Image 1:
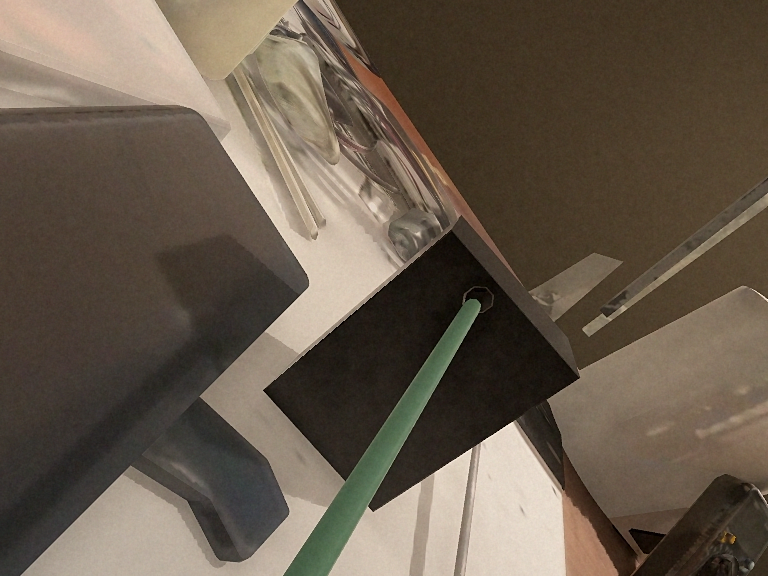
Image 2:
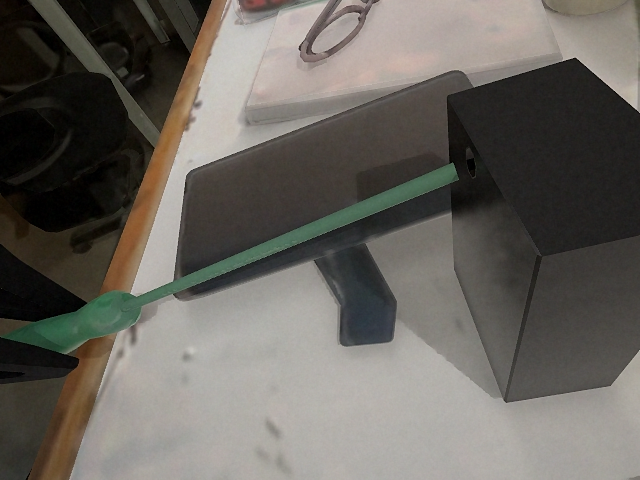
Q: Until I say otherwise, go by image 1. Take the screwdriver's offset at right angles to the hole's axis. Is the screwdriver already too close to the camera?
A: No
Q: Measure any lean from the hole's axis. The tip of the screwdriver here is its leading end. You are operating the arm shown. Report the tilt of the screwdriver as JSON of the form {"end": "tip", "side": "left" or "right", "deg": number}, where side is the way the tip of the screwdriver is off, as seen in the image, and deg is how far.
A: {"end": "tip", "side": "right", "deg": 8}
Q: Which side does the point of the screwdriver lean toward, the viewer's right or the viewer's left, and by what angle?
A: The viewer's right, 8°
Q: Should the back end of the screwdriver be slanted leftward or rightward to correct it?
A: It should be slanted rightward.
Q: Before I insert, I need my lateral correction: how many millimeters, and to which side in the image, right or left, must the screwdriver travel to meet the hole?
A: 1.3 mm, right
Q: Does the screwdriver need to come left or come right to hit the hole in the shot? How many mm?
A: Right, 1.3 mm
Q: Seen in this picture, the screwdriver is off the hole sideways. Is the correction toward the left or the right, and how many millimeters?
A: Toward the right, 1.3 mm
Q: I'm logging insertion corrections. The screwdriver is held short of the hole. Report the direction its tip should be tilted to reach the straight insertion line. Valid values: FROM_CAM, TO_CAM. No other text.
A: FROM_CAM
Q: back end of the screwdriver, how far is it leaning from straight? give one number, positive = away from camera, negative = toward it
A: +9°
